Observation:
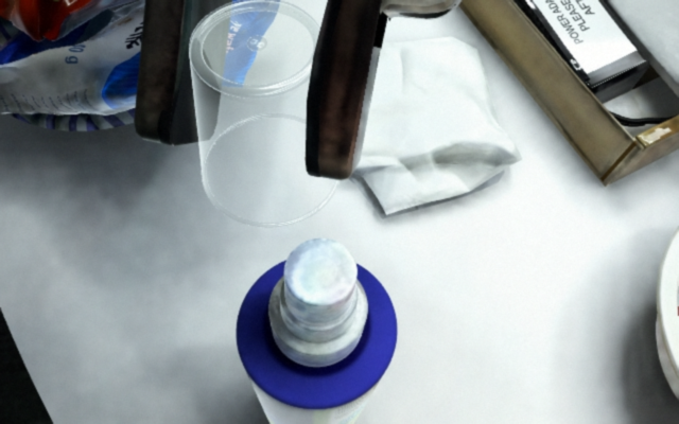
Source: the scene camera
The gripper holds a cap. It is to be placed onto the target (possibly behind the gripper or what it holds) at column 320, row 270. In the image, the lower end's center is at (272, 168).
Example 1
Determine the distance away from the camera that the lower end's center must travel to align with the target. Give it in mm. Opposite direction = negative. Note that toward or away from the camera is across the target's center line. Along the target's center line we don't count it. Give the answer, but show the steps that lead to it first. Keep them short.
Lower end at (272, 168), target at (320, 270)
Gap along the axis ≈ 32.8 mm
Pushed straight on, it lands at (279, 233)
Its miss has a component of 37.9 px away from the camera
Scale that way ≈ 3.84 px/mm
Offset = 37.9 / 3.84 = 9.9 mm
=> -9.9
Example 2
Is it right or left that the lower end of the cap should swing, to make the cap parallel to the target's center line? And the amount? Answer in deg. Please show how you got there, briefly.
Lower end at (272, 168)
30 mm back along its center line: (258, 56)
If it were straight, that would be at (261, 72)
The difference has a component of 2.5 px left
At about 6.5 px/mm, that's 2.5 / 6.5 = 0.4 mm
Its top leans asin(0.4 / 30) = 1° that way, so its lower end points right
=> Left, 1°
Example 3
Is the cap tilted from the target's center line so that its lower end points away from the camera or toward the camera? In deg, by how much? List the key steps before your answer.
Lower end at (272, 168)
30 mm back along its center line: (258, 56)
If it were straight, that would be at (261, 72)
The difference has a component of 17.3 px away from the camera
At about 5.19 px/mm, that's 17.3 / 5.19 = 3.3 mm
Its top leans asin(3.3 / 30) = 6° that way, so its lower end points toward the camera
=> Toward, 6°
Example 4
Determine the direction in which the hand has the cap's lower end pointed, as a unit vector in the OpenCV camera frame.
[-0.02, 0.52, 0.85]
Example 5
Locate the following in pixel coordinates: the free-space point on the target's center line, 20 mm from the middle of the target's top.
(322, 237)
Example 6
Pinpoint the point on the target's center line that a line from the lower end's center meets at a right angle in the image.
(323, 211)
